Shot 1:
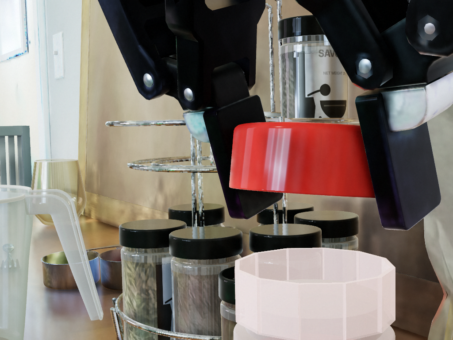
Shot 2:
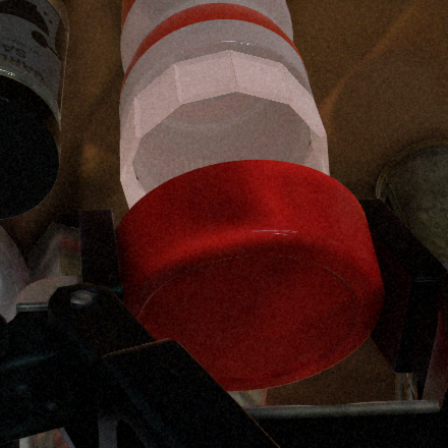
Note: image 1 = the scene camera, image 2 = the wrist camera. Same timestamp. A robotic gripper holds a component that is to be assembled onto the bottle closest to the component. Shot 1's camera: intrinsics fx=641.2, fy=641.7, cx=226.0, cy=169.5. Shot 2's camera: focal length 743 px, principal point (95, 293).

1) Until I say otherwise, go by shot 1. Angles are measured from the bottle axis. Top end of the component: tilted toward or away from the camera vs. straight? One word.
away

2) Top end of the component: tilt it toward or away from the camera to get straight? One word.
toward

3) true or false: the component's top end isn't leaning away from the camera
false

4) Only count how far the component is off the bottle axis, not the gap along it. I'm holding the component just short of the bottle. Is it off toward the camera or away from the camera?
It's off away from the camera.

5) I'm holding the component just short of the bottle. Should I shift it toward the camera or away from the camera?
I should shift it toward the camera.

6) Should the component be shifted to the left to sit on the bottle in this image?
Yes

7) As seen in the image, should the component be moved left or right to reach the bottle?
Left

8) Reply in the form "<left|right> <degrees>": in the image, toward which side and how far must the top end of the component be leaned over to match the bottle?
left 4
